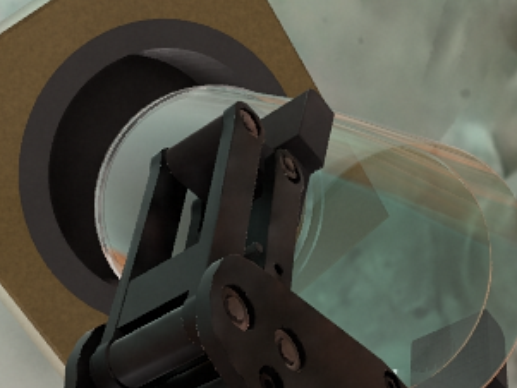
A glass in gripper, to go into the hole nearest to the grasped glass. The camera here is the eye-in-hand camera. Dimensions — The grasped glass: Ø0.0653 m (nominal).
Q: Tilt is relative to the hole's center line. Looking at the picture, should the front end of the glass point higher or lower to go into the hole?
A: lower
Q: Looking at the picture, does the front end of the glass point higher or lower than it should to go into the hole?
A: higher
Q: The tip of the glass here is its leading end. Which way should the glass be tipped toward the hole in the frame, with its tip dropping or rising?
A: dropping
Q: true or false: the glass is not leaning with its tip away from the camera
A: false
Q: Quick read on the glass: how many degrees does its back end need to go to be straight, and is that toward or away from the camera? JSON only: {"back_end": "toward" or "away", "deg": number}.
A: {"back_end": "away", "deg": 3.6}
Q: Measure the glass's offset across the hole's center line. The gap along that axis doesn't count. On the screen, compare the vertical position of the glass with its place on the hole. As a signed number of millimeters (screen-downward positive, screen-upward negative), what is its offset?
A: +6 mm
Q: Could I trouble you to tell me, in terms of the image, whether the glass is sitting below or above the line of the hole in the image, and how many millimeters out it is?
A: Below, 6 mm
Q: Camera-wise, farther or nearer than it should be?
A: Farther
